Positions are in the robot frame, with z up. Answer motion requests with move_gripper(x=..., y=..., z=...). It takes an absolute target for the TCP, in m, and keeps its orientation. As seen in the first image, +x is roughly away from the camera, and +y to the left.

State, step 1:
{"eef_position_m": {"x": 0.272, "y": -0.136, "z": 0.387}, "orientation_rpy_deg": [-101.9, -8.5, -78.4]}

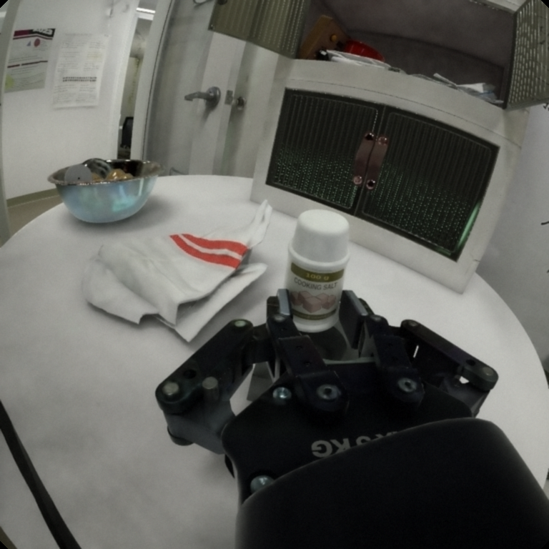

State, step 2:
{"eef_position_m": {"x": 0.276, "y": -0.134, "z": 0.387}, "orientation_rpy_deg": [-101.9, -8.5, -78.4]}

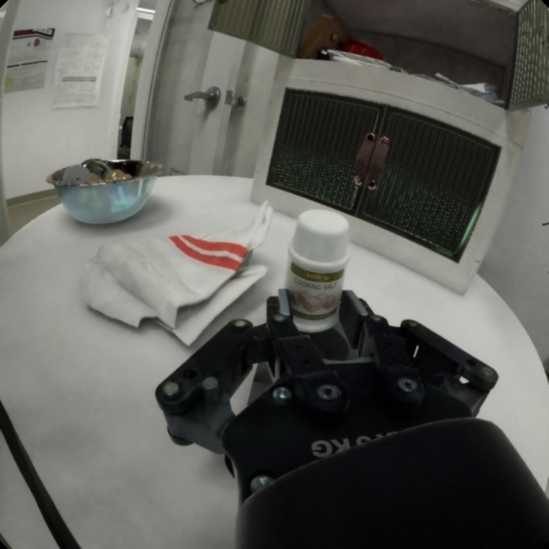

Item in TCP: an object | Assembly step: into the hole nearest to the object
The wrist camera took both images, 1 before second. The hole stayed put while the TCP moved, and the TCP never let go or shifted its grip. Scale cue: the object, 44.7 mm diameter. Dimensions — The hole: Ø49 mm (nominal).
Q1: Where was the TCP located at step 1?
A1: {"x": 0.272, "y": -0.136, "z": 0.387}
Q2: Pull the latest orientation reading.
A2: [-101.9, -8.5, -78.4]
